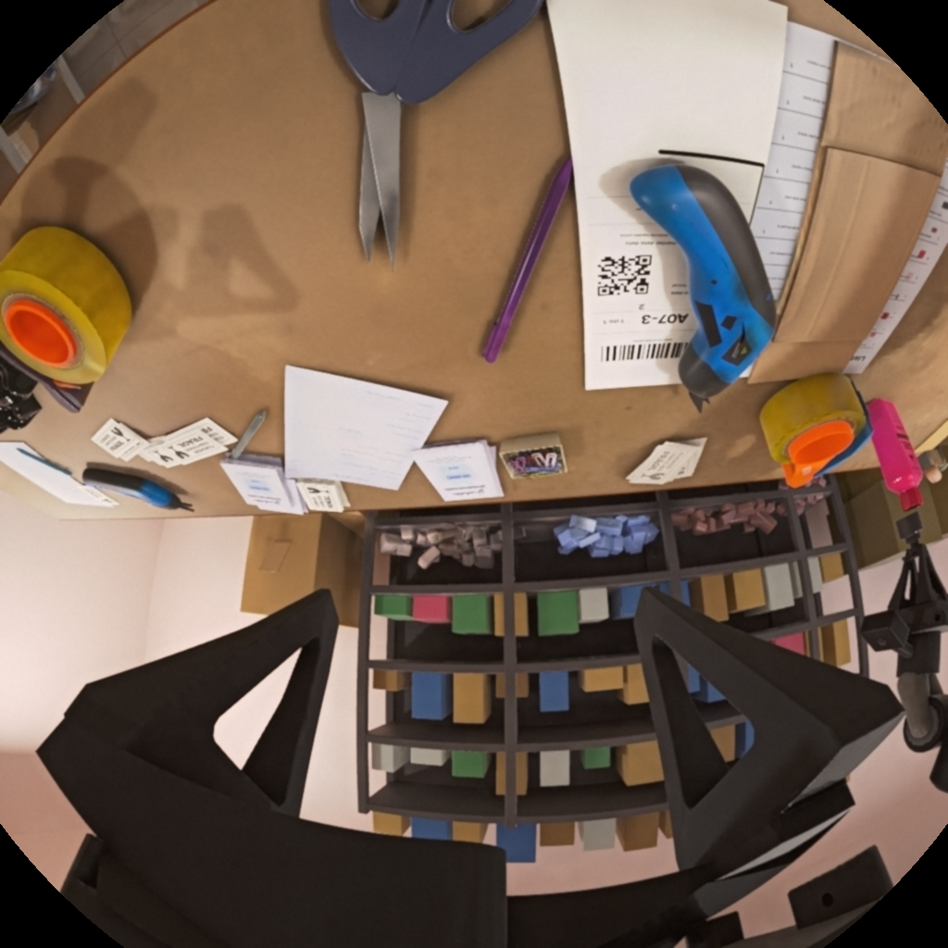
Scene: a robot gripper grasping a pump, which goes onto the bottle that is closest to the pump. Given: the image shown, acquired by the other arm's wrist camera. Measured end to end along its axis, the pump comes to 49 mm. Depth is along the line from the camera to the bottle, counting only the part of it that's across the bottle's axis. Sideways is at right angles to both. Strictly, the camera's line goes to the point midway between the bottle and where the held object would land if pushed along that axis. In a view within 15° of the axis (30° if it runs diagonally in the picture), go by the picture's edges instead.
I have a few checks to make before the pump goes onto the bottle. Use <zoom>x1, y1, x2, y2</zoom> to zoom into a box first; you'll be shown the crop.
<zoom>848, 470, 948, 570</zoom>
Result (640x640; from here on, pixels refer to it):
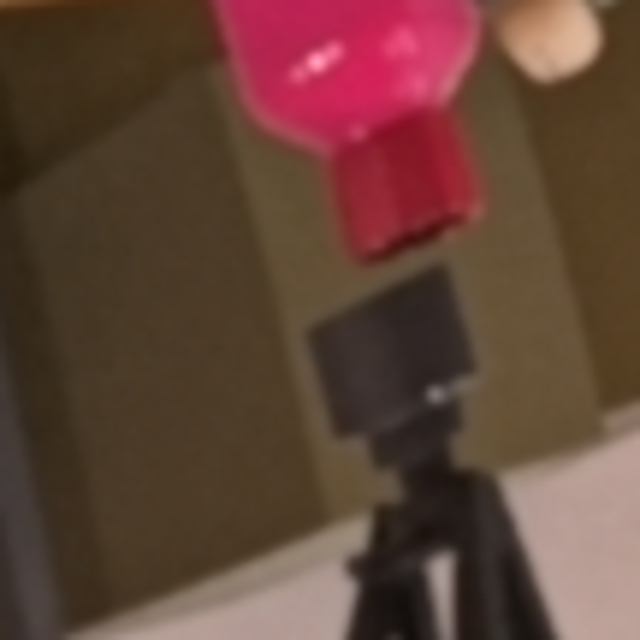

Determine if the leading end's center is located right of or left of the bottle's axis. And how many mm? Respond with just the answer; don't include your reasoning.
11.9 mm left

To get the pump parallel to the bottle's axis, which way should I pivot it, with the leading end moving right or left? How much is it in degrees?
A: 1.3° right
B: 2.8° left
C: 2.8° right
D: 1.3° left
C
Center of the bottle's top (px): (417, 236)
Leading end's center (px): (375, 298)
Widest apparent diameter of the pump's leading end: 168 px
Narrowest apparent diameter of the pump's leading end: 9 px
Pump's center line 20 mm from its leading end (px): (406, 400)
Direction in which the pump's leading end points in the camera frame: [-0.09, -0.90, 0.42]
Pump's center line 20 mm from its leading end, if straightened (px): (402, 402)
